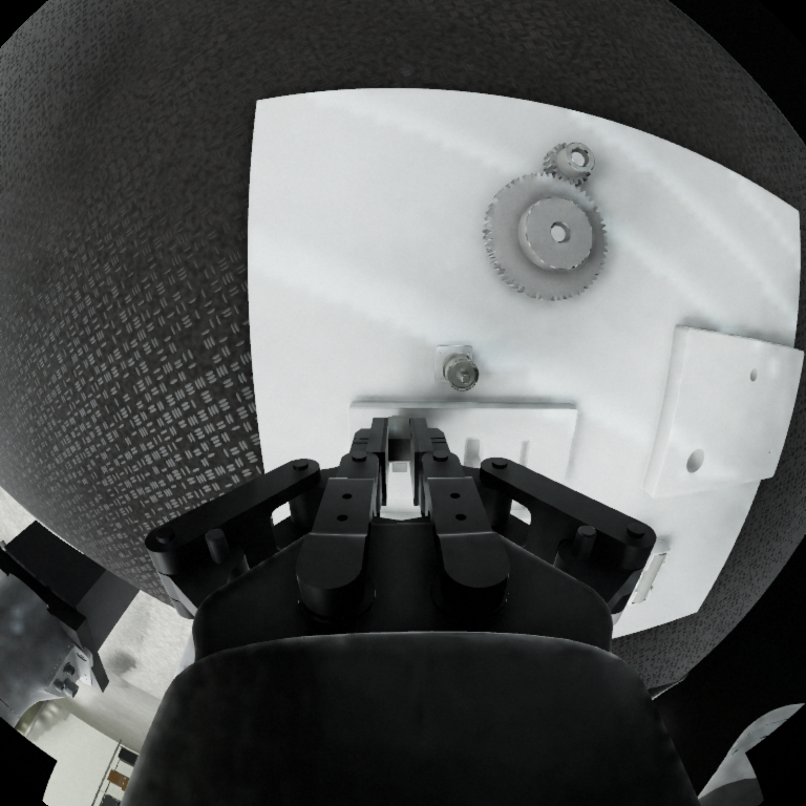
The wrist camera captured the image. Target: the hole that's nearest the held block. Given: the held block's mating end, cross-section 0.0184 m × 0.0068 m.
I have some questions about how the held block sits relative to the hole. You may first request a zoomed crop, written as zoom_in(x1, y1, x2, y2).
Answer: zoom_in(310, 380, 470, 540)
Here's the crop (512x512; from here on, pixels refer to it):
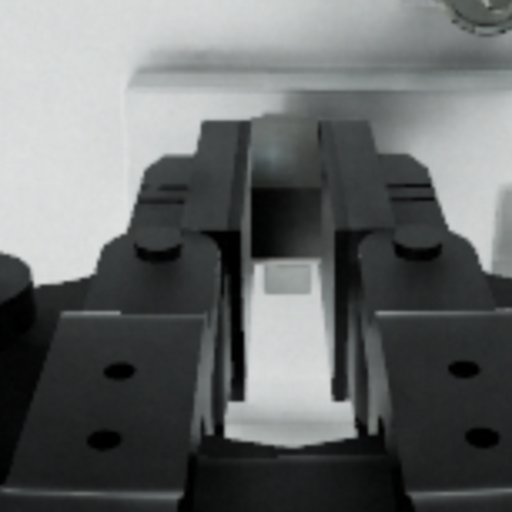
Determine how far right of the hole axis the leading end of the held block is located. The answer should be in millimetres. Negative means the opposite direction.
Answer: -0.4
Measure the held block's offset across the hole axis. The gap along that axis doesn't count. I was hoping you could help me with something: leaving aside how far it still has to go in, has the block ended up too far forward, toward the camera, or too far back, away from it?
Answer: forward
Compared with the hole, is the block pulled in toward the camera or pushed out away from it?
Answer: Pulled in
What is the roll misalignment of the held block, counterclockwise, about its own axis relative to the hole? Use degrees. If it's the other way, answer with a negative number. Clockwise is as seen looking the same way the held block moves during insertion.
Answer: 0.6
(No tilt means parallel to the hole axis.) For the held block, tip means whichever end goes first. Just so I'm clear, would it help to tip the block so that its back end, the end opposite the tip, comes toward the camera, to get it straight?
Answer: No
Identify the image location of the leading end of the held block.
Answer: (285, 172)
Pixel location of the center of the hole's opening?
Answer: (288, 239)
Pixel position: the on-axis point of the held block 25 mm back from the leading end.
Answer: (286, 222)
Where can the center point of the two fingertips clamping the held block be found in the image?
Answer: (286, 206)
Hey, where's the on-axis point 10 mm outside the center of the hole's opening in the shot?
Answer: (288, 268)
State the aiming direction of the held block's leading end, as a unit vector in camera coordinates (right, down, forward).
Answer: [-0.01, -0.18, 0.98]
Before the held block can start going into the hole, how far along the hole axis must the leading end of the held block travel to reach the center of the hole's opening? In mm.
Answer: 2.5 mm
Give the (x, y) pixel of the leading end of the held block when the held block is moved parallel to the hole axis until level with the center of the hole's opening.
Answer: (285, 166)
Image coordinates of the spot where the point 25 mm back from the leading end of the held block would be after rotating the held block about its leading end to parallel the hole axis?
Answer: (285, 245)
